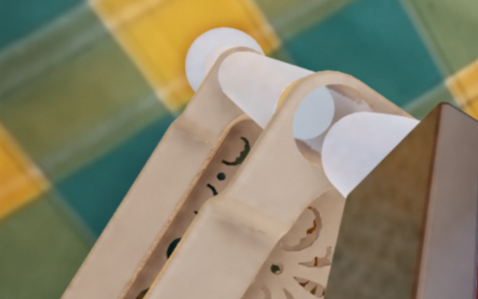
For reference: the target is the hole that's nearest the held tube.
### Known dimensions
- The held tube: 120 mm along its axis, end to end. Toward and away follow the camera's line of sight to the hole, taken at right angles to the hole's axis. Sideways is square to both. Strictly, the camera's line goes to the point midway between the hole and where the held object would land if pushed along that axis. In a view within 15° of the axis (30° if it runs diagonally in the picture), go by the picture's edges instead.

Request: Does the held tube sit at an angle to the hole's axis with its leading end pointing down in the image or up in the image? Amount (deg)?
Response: down, 2 degrees
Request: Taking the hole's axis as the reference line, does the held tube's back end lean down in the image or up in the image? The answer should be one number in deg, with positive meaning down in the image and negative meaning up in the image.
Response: -2
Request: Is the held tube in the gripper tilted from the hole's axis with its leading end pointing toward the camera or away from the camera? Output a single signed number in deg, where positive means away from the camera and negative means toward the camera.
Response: +1
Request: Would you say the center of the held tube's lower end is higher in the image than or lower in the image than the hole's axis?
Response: lower
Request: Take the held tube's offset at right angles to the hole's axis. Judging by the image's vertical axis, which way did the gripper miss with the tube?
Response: Down
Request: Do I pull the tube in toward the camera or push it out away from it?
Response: Pull it in toward the camera, 3.3 mm.
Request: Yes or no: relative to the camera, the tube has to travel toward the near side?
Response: Yes
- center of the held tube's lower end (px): (363, 154)
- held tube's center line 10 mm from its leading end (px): (379, 162)
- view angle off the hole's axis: 15 degrees
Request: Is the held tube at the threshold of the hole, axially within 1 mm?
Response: no
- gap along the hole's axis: 12.0 mm
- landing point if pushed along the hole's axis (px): (346, 144)
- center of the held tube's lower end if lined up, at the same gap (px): (352, 137)
